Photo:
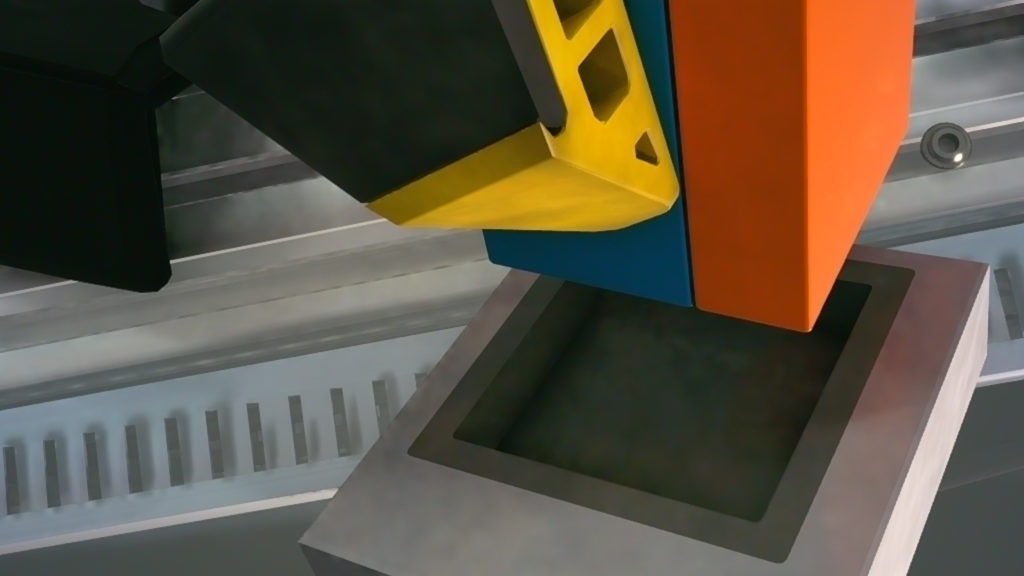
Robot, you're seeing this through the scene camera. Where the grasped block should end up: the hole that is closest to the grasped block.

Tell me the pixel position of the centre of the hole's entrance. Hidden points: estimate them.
(664, 360)

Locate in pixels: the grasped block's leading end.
(703, 195)

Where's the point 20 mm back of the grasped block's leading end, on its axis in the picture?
(695, 96)

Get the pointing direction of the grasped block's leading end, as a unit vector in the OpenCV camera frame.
[0.17, 0.75, 0.64]

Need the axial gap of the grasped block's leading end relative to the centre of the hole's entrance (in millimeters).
23 mm

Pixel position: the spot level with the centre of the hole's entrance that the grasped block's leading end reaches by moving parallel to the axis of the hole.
(718, 296)

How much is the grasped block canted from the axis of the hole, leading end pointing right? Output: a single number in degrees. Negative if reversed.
-3

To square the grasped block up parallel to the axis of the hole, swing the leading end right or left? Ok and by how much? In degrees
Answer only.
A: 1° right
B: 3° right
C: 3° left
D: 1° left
B

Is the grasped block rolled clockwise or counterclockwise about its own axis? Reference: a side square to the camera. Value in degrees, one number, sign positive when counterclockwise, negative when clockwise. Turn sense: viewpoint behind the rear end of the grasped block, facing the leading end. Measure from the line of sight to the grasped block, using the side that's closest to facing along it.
-24

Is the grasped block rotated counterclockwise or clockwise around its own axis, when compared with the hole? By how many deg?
Counterclockwise, 1°

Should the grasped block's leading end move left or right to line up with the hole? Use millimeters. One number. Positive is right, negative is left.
-11

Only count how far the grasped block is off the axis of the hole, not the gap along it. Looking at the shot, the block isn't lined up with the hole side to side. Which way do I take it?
Left

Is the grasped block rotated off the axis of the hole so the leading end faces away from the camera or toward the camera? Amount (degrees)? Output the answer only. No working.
Away, 2°

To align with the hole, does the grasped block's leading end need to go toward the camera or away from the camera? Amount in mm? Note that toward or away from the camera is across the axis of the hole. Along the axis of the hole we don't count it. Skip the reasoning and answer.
Toward, 15 mm
